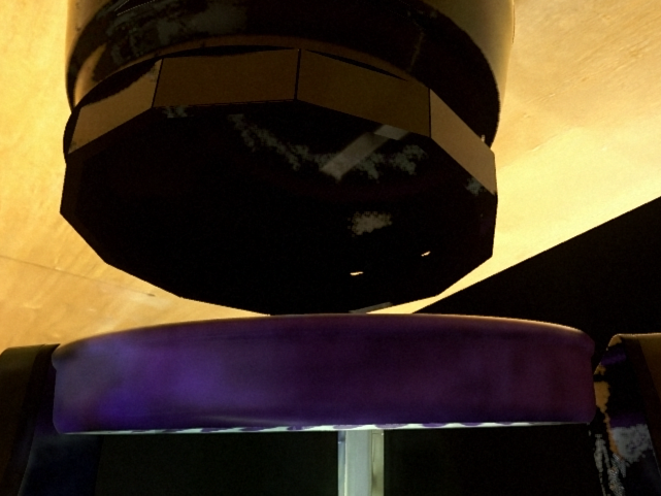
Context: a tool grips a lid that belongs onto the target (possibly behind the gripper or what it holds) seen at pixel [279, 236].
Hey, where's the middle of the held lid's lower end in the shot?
[321, 354]
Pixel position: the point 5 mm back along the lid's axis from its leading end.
[322, 393]
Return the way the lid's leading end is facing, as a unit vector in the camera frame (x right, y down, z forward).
[-0.02, -0.95, 0.31]
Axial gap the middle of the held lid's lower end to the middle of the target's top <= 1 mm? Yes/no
no
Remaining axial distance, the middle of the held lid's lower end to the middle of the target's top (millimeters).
16 mm
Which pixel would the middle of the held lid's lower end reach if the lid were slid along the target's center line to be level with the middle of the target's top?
[327, 246]
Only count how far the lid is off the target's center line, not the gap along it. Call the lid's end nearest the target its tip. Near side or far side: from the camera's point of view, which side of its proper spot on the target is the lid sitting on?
Far side
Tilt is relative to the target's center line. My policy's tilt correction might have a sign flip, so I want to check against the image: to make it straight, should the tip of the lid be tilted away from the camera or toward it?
The tip should be tilted away from the camera.
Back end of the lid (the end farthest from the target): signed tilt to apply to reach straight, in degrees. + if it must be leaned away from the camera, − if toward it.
-12.6°
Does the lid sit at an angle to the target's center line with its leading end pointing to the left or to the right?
left
